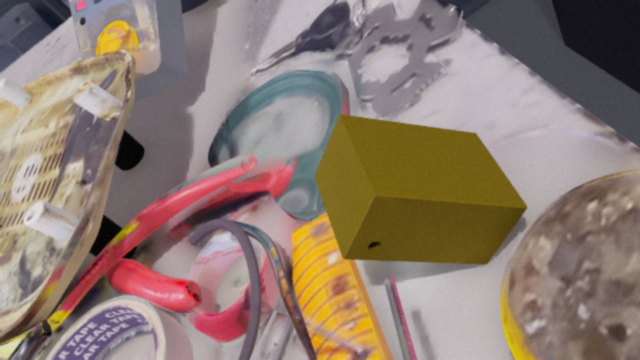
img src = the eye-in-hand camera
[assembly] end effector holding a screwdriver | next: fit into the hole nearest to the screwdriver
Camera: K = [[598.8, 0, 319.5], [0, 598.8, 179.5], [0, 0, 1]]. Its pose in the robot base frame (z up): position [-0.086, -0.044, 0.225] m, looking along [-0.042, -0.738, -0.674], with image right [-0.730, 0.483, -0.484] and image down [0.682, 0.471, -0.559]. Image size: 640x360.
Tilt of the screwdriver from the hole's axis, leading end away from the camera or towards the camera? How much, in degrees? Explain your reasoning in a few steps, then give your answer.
If it were straight, the screwdriver would be seen about 56° from end-on
It's seen about 39° from end-on
Its back end leans 56 - 39 = 17° towards the camera, so its leading end points away from the camera
Final answer: Away, 17°
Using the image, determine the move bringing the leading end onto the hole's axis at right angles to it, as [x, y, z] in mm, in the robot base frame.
[1.7, -0.6, -7.9]
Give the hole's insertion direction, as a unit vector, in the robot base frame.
[-0.31, -0.95, 0.00]
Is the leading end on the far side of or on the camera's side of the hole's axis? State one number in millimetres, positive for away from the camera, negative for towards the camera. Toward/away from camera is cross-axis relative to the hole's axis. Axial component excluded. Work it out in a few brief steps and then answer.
Leading end at x=388, y=280, hole at x=374, y=245
Gap along the axis ≈ 22.6 mm
Pushed straight in, it lands at x=369, y=233
Its miss has a component of 13.3 px towards the camera
Scale that way ≈ 1.65 px/mm
Offset = 13.3 / 1.65 = 8.1 mm
Final answer: -8.1
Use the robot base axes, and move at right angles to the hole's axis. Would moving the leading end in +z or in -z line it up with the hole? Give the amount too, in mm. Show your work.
Move right ≈ -0.2 mm, along [-0.93, 0.30, -0.21]
Move away from the camera ≈ 8.1 mm, along [0.20, -0.06, -0.98]
z: -0.2 × -0.21 + 8.1 × -0.98 = -7.9 mm
Final answer: -z, 7.9 mm
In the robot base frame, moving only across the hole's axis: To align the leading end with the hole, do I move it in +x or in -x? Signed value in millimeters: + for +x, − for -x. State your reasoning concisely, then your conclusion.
Move right ≈ -0.2 mm, along [-0.93, 0.30, -0.21]
Move away from the camera ≈ 8.1 mm, along [0.20, -0.06, -0.98]
x: -0.2 × -0.93 + 8.1 × 0.2 = 1.8 mm
Final answer: 1.8
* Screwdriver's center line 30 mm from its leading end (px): x=407, y=340
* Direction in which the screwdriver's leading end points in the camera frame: [-0.09, -0.47, 0.88]
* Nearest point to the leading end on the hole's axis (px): x=393, y=292
